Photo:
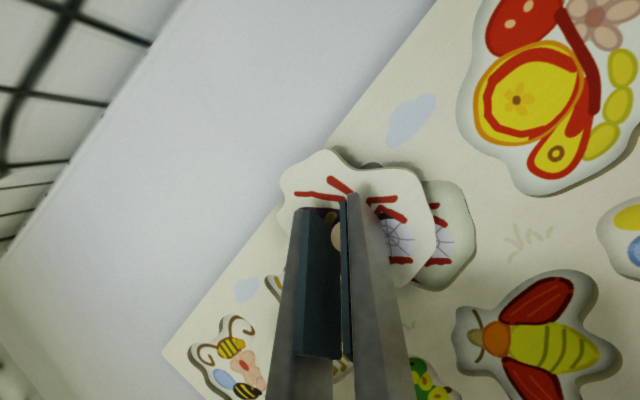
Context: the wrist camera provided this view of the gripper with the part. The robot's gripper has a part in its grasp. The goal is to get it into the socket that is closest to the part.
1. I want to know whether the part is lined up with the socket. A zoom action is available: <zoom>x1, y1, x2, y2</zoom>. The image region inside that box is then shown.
<zoom>160, 50, 510, 400</zoom>
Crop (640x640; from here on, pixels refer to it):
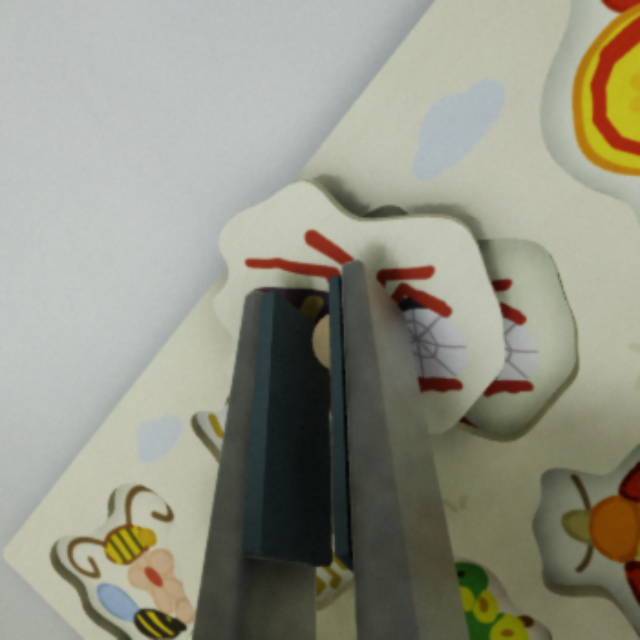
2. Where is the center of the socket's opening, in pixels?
[419, 337]
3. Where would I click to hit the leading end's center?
[343, 319]
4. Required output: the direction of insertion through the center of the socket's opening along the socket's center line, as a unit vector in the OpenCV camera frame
[0.31, -0.25, 0.92]
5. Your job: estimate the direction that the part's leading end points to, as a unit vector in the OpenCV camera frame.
[0.35, -0.31, 0.89]
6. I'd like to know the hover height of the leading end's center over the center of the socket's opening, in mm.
8.9 mm
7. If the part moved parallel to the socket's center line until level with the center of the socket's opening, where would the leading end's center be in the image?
[351, 306]
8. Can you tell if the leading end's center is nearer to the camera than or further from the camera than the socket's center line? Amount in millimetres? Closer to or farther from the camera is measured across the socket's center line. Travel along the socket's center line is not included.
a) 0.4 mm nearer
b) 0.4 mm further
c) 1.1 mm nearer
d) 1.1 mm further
c
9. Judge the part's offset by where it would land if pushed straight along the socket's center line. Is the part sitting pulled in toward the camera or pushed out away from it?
Pulled in toward the camera, 1.1 mm.
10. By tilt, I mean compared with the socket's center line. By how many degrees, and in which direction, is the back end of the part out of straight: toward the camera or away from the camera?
4°, away from the camera
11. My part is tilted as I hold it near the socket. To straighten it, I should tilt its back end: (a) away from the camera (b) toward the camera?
b
